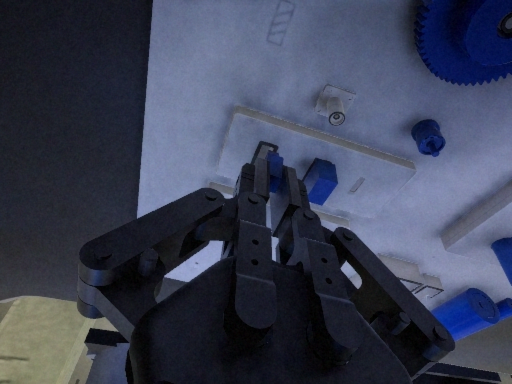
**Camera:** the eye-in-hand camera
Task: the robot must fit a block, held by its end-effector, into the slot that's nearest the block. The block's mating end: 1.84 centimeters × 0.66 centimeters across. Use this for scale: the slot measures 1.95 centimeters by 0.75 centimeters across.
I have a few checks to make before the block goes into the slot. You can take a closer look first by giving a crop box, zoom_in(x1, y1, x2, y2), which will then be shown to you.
zoom_in(200, 130, 310, 240)
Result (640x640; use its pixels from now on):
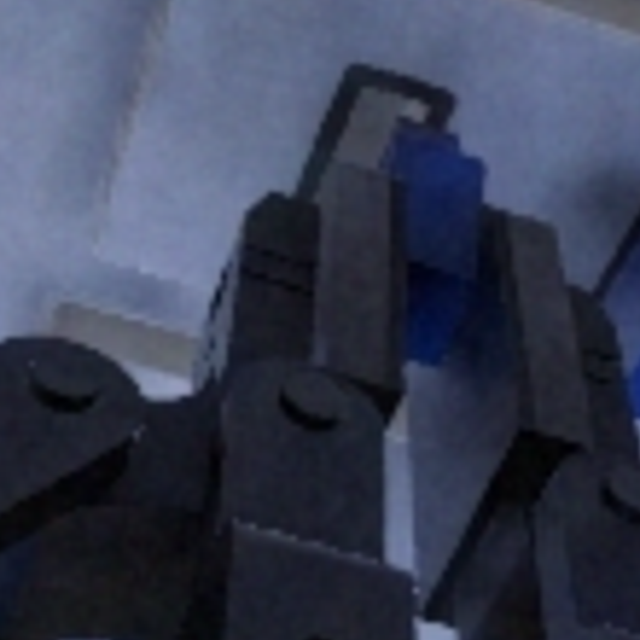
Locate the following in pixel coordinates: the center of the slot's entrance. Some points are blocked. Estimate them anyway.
(367, 163)
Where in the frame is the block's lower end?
(398, 202)
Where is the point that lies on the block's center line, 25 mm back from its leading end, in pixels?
(411, 306)
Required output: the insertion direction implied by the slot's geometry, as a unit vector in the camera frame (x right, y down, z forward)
[0.08, -0.72, 0.69]
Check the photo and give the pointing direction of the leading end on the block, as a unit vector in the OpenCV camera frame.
[-0.02, -0.46, 0.89]
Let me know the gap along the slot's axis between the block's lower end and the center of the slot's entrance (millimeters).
4.6 mm
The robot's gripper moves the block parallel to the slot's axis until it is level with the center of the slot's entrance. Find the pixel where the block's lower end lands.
(400, 173)
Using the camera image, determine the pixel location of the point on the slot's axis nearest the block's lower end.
(364, 191)
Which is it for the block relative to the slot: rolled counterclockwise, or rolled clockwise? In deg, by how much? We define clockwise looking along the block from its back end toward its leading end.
0 degrees
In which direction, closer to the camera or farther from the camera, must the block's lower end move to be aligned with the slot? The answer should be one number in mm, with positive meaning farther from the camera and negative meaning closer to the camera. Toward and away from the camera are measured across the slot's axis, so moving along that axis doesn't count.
-1.1
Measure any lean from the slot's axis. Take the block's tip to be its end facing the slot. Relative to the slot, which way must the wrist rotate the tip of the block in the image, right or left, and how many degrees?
Right, 5 degrees
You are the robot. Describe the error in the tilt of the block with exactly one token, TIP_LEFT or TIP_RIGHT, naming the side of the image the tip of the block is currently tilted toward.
TIP_LEFT
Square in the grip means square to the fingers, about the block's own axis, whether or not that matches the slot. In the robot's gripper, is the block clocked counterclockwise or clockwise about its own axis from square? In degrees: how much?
counterclockwise, 1 degree
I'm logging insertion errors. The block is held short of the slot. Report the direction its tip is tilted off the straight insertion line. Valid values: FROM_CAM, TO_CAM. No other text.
FROM_CAM
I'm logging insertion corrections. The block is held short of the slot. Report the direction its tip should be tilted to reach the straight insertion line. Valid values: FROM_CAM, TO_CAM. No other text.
TO_CAM
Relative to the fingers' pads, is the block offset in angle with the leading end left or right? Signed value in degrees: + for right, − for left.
+1
